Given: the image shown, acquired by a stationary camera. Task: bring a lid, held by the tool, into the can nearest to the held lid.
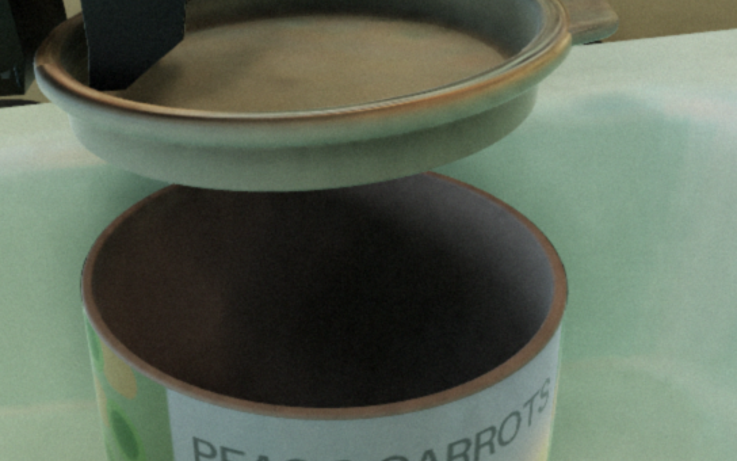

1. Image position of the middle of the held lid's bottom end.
[291, 89]
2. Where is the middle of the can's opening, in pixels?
[310, 257]
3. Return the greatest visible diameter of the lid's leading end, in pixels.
468 px
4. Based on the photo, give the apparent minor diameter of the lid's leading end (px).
170 px
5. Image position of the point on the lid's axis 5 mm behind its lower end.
[289, 52]
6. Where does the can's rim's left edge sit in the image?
[95, 259]
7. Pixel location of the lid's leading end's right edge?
[531, 74]
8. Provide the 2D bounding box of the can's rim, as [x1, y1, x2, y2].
[91, 160, 552, 405]
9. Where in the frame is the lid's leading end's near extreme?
[292, 193]
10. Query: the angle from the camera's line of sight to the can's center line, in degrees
58°
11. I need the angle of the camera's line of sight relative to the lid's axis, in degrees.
69°
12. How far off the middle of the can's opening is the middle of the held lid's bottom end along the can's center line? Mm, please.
22.4 mm
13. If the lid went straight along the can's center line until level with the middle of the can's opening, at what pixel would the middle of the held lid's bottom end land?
[296, 237]
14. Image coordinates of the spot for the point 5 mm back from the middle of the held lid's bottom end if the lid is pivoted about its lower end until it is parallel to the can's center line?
[289, 53]
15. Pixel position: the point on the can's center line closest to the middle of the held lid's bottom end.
[305, 104]
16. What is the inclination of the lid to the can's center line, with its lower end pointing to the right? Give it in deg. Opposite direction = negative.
1
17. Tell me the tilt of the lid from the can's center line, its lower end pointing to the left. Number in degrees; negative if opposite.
-1
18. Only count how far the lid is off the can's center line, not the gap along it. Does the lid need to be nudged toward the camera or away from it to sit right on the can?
Toward it
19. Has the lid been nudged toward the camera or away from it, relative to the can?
Away from it
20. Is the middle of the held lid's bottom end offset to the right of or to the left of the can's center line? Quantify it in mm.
Left, 1.8 mm
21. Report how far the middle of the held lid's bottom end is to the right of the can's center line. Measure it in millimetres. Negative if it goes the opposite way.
-1.8
